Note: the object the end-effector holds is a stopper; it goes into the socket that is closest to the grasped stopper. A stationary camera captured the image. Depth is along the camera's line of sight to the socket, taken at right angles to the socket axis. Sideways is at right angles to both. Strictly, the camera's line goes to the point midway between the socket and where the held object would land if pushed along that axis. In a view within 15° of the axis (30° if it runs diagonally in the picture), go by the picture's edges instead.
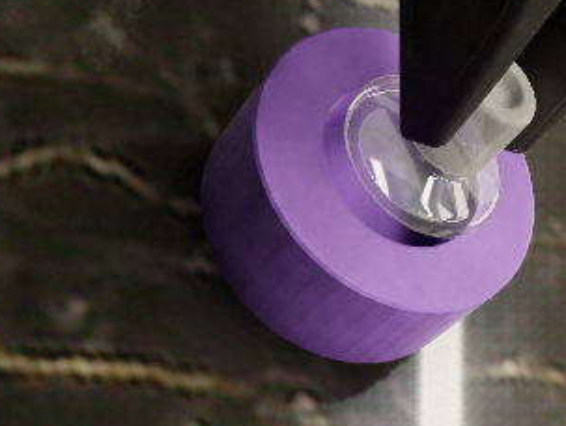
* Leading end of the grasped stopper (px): (416, 163)
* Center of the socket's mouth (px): (402, 165)
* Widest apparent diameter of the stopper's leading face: 179 px
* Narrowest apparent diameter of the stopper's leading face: 115 px
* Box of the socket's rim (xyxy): [321, 86, 479, 246]
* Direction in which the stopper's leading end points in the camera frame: [-0.62, 0.38, 0.69]
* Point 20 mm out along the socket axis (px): (447, 120)
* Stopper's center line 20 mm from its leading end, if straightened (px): (462, 117)
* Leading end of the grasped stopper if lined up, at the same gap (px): (411, 156)
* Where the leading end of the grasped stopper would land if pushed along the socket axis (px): (407, 172)
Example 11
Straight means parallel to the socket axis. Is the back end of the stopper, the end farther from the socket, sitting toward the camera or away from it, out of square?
Away from it
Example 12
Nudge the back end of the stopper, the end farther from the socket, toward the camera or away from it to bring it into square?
Toward the camera
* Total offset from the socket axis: 1.7 mm
